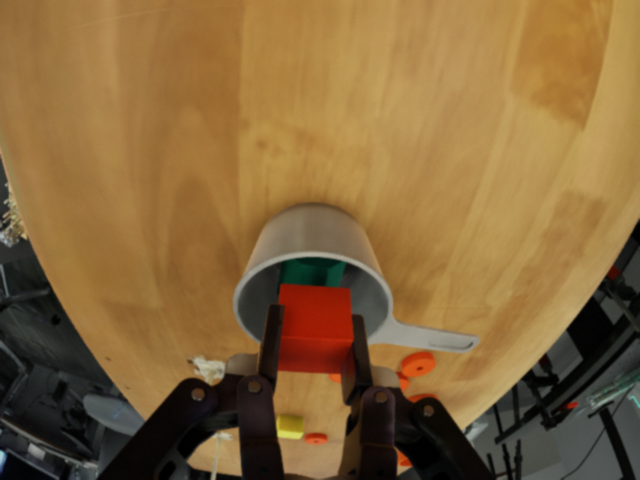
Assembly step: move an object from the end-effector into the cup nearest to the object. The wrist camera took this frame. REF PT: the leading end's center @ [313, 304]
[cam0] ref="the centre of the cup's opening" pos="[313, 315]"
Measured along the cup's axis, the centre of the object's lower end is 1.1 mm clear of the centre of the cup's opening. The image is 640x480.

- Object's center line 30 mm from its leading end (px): [312, 353]
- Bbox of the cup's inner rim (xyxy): [237, 257, 387, 356]
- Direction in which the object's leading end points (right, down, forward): [-0.01, -0.57, 0.82]
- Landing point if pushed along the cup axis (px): [313, 303]
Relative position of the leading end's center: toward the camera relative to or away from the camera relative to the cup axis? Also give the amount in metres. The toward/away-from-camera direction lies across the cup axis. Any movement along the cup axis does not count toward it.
Toward, 0.010 m
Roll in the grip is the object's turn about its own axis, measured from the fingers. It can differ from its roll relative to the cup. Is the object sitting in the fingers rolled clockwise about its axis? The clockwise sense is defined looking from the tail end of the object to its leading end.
No
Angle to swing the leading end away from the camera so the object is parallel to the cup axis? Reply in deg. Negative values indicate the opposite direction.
-0.6
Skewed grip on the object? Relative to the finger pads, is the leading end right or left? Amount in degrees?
Right, 0.4 degrees
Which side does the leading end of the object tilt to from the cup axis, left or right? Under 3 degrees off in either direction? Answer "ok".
ok
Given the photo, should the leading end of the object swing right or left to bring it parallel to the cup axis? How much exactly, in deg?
Left, 0.5 degrees
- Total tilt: 0.8 degrees
